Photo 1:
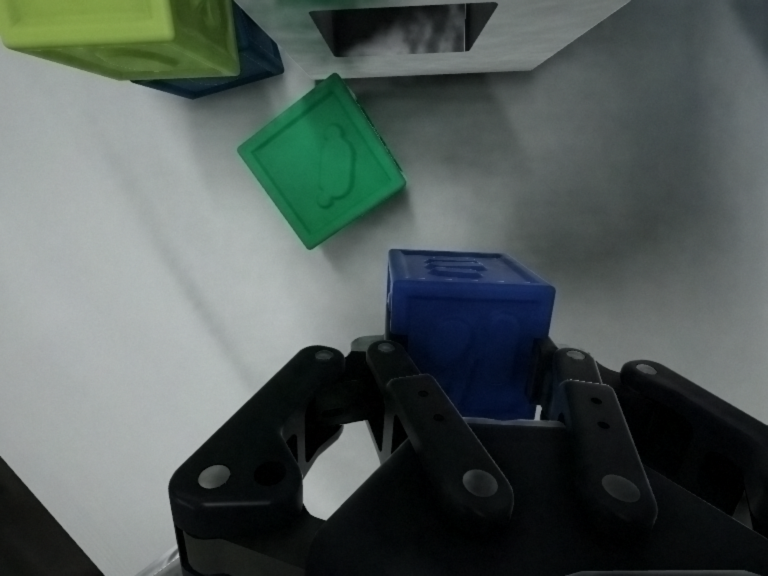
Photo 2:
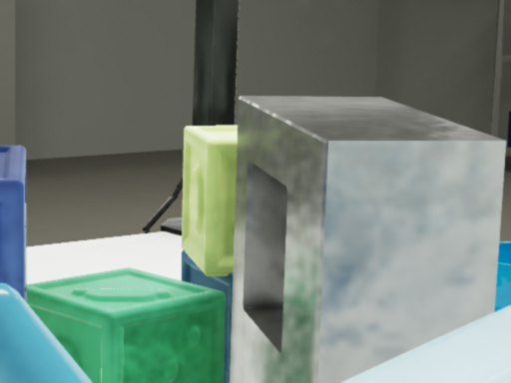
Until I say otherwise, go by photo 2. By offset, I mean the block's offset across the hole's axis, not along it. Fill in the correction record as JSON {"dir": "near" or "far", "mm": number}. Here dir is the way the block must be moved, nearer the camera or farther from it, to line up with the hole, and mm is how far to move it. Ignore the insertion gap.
{"dir": "far", "mm": 21.9}

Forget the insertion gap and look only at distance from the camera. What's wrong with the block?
Too close to the camera.

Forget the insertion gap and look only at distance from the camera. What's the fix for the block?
Move it away from the camera.

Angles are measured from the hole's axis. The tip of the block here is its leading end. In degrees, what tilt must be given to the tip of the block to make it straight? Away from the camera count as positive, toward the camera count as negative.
+5°

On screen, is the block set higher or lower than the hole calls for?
higher
